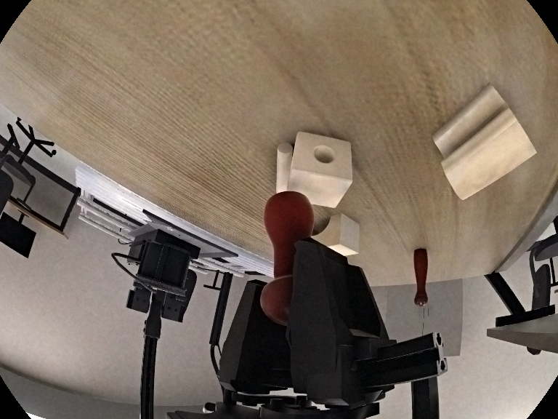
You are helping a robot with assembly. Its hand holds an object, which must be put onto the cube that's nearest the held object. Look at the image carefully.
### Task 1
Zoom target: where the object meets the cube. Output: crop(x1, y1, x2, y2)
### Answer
crop(160, 120, 380, 340)
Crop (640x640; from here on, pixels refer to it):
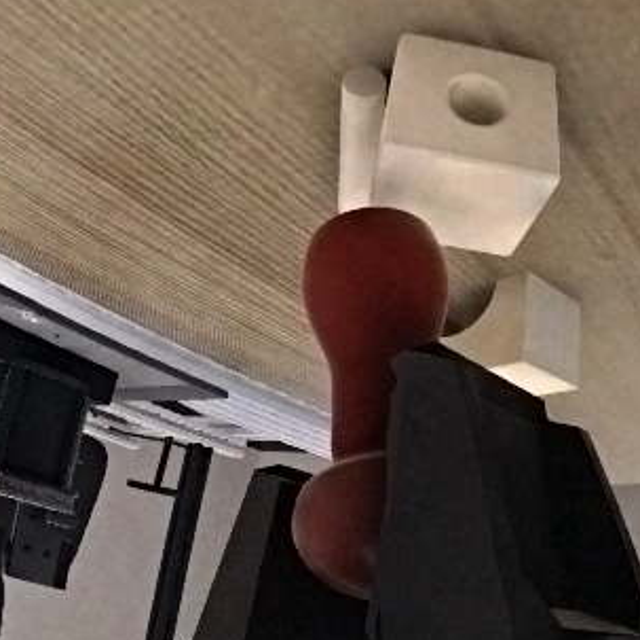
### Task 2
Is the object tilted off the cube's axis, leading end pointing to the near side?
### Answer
no
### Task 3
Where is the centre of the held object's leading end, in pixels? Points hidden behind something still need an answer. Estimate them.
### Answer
(372, 249)
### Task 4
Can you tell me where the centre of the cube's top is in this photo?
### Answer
(454, 210)
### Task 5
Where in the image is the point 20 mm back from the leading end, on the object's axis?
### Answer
(381, 349)
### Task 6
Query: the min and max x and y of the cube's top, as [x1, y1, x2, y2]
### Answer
[364, 148, 560, 261]
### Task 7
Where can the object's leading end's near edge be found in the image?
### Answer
(371, 203)
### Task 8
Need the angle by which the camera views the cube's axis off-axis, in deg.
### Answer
58 deg
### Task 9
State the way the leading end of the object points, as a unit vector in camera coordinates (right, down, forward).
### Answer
[-0.05, -0.78, 0.63]
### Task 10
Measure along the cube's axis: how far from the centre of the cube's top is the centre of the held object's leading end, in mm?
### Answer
10.1 mm
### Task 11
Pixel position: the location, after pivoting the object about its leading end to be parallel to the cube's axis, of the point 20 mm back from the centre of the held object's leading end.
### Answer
(353, 358)
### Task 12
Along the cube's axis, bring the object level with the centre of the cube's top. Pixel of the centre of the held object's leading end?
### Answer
(380, 200)
